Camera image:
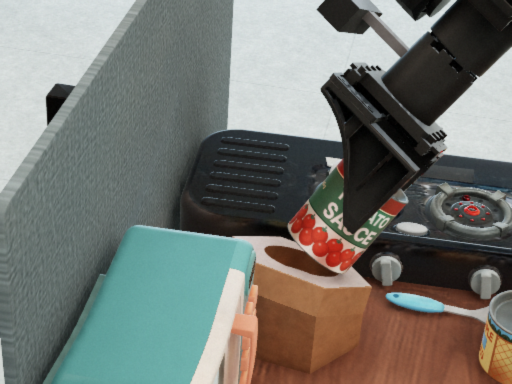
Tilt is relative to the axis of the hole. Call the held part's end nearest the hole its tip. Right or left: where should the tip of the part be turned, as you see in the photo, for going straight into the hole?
right
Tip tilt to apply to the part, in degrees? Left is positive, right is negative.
-21°
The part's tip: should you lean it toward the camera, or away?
toward
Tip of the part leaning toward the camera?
No
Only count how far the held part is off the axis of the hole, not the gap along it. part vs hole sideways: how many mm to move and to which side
9 mm, left
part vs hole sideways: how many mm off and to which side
9 mm, right
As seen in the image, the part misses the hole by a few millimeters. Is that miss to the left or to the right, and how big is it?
To the right, 9 mm
